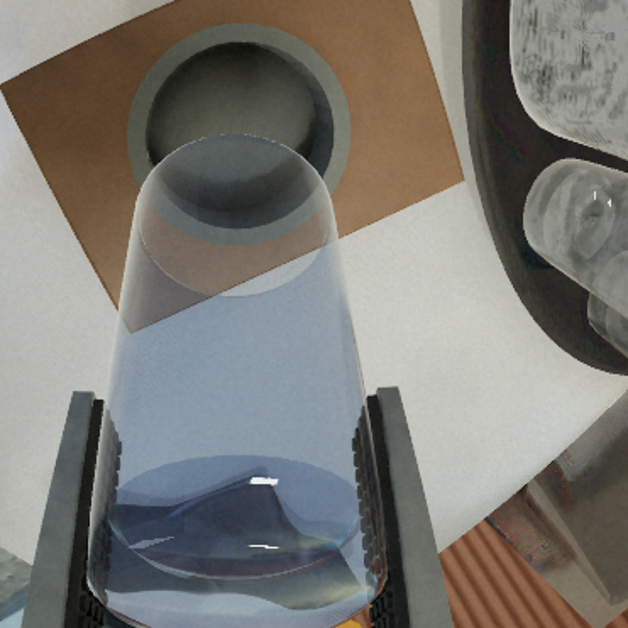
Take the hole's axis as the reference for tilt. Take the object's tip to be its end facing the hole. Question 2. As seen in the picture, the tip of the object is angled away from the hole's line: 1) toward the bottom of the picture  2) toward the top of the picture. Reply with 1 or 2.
2
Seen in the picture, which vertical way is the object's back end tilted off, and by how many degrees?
Down, 15°
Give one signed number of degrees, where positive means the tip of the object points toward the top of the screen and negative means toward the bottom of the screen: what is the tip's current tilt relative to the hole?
15
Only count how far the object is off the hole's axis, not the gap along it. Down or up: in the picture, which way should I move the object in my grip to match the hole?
up
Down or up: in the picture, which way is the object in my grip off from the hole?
down
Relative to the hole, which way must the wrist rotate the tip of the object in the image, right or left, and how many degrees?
Left, 9 degrees
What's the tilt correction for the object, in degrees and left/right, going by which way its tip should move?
9° left
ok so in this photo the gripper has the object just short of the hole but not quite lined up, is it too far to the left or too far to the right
too far to the left
